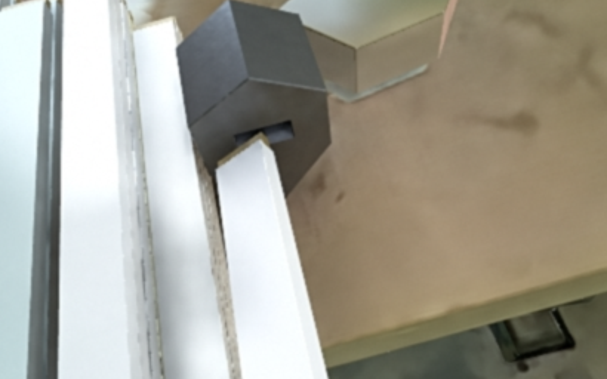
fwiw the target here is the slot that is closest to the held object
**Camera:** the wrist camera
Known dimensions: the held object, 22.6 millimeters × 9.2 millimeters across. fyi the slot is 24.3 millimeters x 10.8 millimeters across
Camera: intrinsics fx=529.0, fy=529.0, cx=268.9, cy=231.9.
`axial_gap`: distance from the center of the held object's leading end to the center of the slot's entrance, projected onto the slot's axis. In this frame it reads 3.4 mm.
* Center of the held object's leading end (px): (242, 150)
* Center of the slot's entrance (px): (264, 136)
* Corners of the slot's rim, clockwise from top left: (232, 135), (291, 119), (294, 137), (238, 152)
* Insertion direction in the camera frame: [-0.19, -0.83, 0.52]
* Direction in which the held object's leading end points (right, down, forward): [-0.15, -0.74, 0.65]
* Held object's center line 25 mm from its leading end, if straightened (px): (253, 199)
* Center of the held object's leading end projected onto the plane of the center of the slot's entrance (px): (240, 144)
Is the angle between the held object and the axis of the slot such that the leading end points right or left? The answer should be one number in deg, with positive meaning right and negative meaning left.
1
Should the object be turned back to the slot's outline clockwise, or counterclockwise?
clockwise
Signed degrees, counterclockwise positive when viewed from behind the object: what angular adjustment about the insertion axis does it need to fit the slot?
-26
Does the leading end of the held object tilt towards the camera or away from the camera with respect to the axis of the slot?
Away
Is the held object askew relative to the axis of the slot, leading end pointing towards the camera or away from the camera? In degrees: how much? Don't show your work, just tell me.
9 deg away
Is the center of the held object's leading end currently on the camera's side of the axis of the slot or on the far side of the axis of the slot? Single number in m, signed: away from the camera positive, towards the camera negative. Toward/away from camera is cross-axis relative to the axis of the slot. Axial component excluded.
0.0013
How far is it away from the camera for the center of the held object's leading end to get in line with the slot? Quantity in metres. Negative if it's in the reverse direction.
-0.0013
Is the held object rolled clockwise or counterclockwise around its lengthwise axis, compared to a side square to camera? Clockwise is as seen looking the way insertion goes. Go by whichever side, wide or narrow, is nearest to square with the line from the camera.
Counterclockwise
